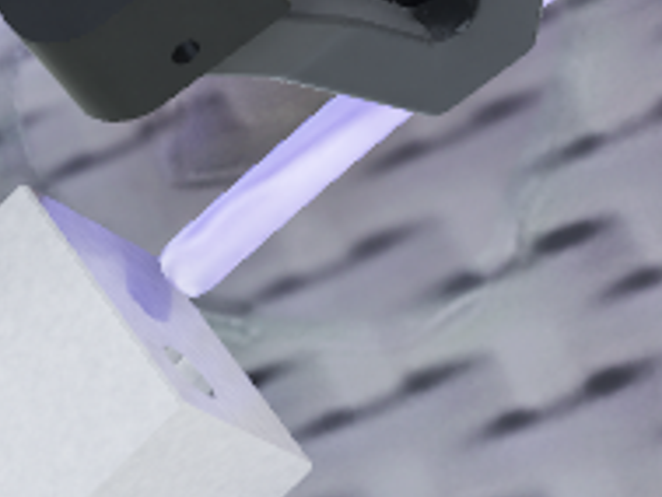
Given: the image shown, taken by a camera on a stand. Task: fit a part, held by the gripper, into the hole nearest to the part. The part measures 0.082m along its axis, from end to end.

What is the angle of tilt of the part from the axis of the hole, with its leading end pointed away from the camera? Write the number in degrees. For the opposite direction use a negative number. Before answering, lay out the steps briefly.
If it were straight, the part would be seen about 78° from end-on
It's seen about 82° from end-on
Its back end leans 82 - 78 = 4° farther from the camera, so its leading end points closer to the camera
=> -4

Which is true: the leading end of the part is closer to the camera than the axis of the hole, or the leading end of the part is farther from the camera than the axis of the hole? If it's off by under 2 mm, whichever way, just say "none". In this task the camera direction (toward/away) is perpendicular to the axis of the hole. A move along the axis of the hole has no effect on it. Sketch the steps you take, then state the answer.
Leading end at (171, 281), hole at (189, 371)
Gap along the axis ≈ 4.8 mm
Pushed straight in, it lands at (141, 311)
Its miss has a component of 7.7 px farther from the camera
Scale that way ≈ 1.97 px/mm
Offset = 7.7 / 1.97 = 3.9 mm
=> farther

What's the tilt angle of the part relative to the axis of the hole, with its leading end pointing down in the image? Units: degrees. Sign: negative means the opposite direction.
-5
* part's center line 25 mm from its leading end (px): (344, 137)
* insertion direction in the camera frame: [-0.68, 0.67, 0.28]
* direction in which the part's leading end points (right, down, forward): [-0.75, 0.62, 0.21]
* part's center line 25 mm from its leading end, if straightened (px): (330, 124)
